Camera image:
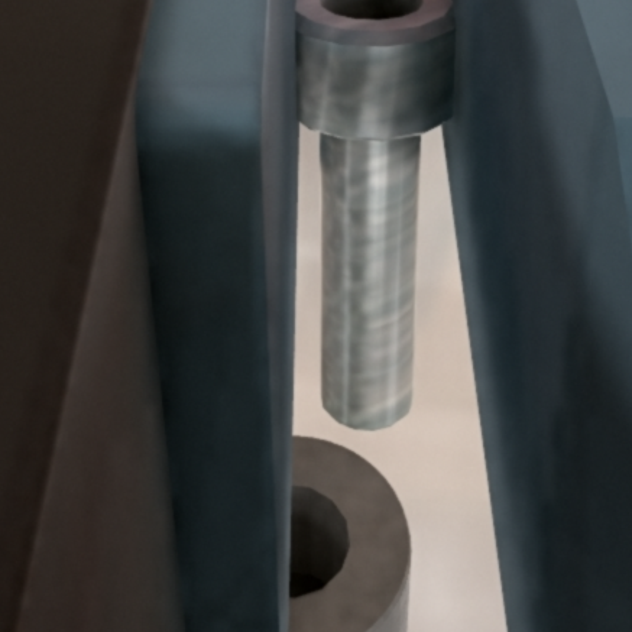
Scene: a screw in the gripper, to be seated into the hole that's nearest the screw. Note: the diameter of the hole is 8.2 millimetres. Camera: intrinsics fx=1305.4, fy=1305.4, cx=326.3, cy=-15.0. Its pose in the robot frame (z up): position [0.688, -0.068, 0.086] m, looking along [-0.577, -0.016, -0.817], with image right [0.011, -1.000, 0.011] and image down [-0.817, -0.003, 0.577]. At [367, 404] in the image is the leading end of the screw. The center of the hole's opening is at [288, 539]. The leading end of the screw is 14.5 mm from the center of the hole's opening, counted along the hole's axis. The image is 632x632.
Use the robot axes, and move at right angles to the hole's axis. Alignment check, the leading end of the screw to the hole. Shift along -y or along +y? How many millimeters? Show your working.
Move right ≈ -5.0 mm, along [0.02, -1.00, 0.00]
Move to the far side ≈ 0.3 mm, along [0.00, 0.00, -1.00]
y: -5.0 × -1.0 + 0.3 × 0.0 = 5.0 mm
Answer: +y, 5.0 mm
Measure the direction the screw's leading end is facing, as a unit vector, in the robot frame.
[-0.97, -0.01, 0.25]
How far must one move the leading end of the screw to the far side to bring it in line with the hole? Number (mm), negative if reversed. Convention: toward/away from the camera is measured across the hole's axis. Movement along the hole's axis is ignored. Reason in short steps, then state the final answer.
Leading end at [367, 404], hole at [288, 539]
Gap along the axis ≈ 14.5 mm
Pushed straight in, it lands at [364, 541]
Its miss has a component of 3.5 px to the near side
Scale that way ≈ 13.9 px/mm
Offset = 3.5 / 13.9 = 0.3 mm
Answer: +0.3
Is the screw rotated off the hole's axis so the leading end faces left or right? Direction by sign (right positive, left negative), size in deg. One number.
0
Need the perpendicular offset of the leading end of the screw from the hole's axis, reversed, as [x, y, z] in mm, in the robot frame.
[-0.1, 5.0, -0.3]
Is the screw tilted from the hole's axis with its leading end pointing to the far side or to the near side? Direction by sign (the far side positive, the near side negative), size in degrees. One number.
-15
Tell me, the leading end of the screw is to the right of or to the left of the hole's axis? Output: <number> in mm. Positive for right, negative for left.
+5.0
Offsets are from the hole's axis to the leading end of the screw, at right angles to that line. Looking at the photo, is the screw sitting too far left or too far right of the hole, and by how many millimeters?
Too far right, 5.0 mm
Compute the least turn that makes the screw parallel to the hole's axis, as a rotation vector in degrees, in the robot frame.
[0, -15, 0]
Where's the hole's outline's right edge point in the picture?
[350, 538]
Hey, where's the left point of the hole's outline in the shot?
[227, 539]
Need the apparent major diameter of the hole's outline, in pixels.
122 px
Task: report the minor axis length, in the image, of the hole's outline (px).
111 px
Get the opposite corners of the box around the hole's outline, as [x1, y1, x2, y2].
[227, 485, 349, 597]
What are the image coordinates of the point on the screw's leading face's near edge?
[368, 435]
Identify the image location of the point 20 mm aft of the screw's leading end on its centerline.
[370, 102]
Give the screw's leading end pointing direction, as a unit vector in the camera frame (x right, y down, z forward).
[0.00, 0.94, 0.35]
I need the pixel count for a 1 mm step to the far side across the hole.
13.9
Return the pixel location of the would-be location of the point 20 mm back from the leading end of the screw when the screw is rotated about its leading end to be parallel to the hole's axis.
[371, 157]
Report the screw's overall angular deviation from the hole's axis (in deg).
15°
